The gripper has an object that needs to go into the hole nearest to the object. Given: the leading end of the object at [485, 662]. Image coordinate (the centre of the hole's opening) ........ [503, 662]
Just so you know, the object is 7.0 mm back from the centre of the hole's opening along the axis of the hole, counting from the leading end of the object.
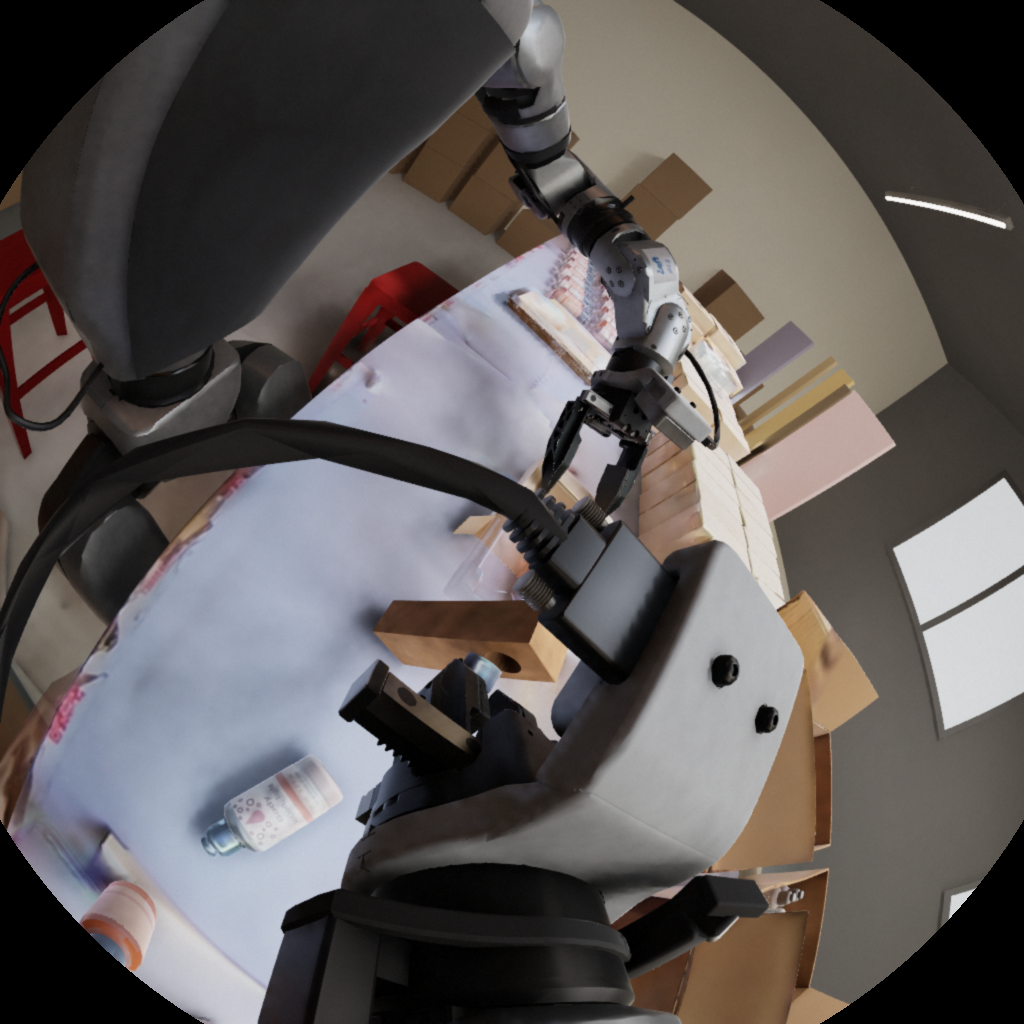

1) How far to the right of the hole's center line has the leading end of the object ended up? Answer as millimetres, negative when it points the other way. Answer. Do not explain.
-7.5
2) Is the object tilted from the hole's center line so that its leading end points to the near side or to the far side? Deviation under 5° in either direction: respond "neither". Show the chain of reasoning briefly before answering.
If it were straight, the object would be seen about 65° from end-on
It's seen about 78° from end-on
Its back end leans 78 - 65 = 13° to the far side, so its leading end points to the near side
Answer: near side
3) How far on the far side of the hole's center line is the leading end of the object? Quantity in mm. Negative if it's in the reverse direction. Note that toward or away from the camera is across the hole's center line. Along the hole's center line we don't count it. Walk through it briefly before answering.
Leading end at [485, 662], hole at [503, 662]
Gap along the axis ≈ 7.0 mm
Pushed straight in, it lands at [491, 650]
Its miss has a component of 6.3 px to the near side
Scale that way ≈ 0.96 px/mm
Offset = 6.3 / 0.96 = 6.6 mm
Answer: -6.6
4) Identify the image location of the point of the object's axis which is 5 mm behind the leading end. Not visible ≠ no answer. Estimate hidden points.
[479, 672]
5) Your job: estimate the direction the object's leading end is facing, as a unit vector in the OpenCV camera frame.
[0.49, -0.70, 0.52]
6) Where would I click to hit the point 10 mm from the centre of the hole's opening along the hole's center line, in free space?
[495, 680]
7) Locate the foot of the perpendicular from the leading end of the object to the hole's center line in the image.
[497, 674]
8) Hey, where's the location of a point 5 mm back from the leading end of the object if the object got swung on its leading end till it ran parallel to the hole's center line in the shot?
[480, 671]
